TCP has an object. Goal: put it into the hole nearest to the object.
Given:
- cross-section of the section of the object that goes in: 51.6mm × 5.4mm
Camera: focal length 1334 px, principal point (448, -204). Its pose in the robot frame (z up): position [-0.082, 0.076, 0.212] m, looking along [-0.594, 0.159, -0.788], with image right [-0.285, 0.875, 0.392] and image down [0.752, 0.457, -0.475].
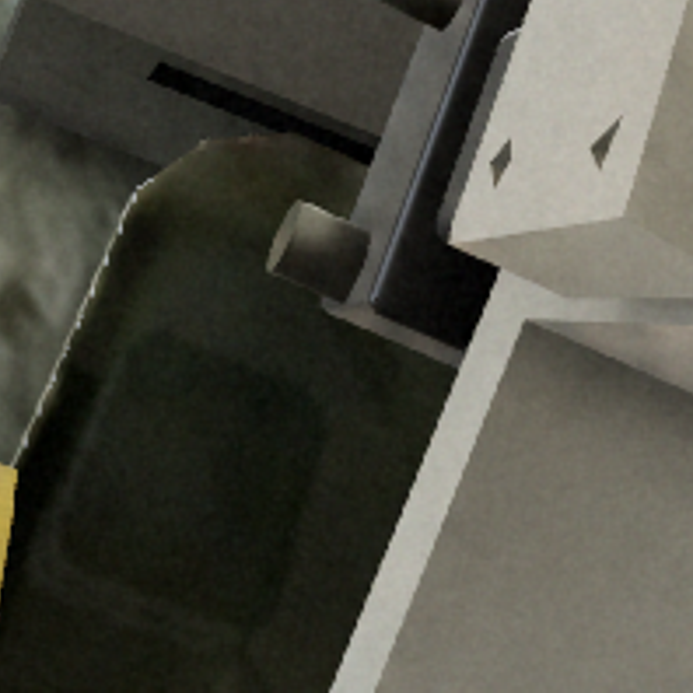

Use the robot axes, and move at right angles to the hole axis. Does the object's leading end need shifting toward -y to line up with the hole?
Yes
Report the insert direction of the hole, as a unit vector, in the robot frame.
[-1.00, -0.06, 0.00]
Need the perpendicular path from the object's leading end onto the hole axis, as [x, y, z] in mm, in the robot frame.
[0.3, -5.2, -1.1]
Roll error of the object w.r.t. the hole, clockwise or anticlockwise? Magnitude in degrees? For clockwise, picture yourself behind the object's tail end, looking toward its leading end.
0°
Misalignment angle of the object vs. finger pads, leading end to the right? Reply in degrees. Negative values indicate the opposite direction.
-1
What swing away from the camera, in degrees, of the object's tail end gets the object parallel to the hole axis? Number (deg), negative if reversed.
-1
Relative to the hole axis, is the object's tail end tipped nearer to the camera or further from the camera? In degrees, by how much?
Further, 1°
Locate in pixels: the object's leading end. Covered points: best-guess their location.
(366, 169)
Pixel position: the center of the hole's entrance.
(333, 143)
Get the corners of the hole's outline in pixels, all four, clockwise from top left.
(159, 61), (517, 206), (493, 219), (146, 79)
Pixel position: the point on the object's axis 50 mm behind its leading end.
(239, 570)
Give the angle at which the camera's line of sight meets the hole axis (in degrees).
70°
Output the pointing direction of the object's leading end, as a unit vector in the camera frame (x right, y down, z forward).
[0.26, -0.78, 0.57]
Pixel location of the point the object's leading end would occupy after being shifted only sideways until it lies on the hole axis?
(329, 157)
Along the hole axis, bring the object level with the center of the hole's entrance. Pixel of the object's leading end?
(370, 155)
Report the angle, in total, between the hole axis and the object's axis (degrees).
2°
